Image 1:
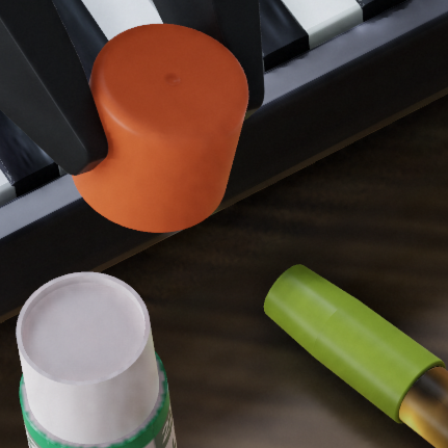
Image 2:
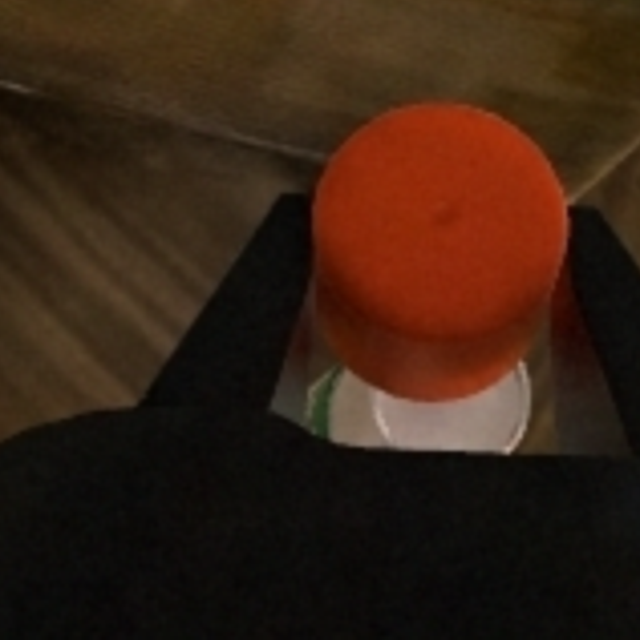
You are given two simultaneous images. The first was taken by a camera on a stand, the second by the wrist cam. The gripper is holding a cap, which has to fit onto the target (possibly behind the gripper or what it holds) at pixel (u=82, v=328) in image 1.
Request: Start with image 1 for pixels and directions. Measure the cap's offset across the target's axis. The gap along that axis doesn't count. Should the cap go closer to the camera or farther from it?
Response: Closer
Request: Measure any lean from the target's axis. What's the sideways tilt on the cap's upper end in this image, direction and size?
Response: Right, 15°
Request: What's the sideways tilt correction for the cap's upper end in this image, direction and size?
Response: Left, 15°
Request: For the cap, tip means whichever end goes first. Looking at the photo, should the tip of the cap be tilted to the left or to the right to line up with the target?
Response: To the right.
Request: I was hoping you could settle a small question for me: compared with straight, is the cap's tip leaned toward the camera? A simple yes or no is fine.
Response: Yes
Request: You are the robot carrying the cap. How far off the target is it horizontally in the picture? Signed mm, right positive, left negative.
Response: +15 mm
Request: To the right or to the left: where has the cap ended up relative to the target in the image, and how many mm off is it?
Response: To the right, 15 mm
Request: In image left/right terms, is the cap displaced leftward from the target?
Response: No
